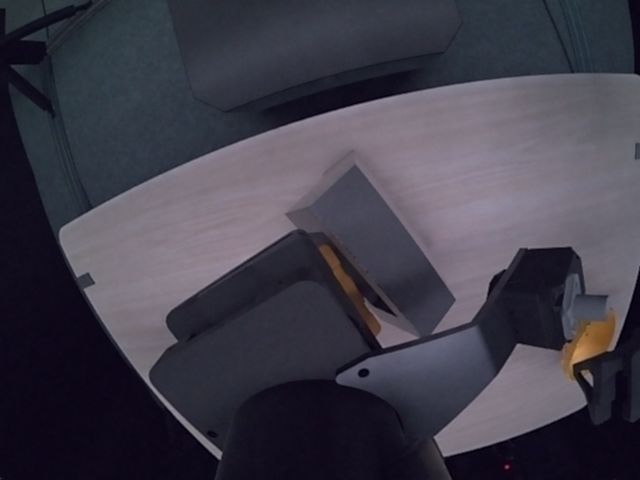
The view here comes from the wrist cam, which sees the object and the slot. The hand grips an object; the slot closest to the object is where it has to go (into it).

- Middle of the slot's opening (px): (352, 275)
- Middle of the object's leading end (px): (345, 288)
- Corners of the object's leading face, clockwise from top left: (307, 247), (329, 242), (384, 328), (358, 324)
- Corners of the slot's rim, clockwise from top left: (305, 232), (323, 231), (398, 318), (373, 307)
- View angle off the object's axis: 64°
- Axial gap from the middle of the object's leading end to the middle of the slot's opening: 8.8 mm
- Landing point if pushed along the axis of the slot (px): (354, 278)

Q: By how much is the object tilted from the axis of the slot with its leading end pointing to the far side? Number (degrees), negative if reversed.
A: 16

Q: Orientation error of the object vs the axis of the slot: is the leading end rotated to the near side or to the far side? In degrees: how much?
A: Far side, 16°

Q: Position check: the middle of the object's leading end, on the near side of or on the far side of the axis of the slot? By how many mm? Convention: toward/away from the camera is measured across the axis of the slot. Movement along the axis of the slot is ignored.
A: Hard to tell from this view: probably between 3.0 mm to the near side and 9.0 mm to the far side. I'd look again from closer, or from another side.
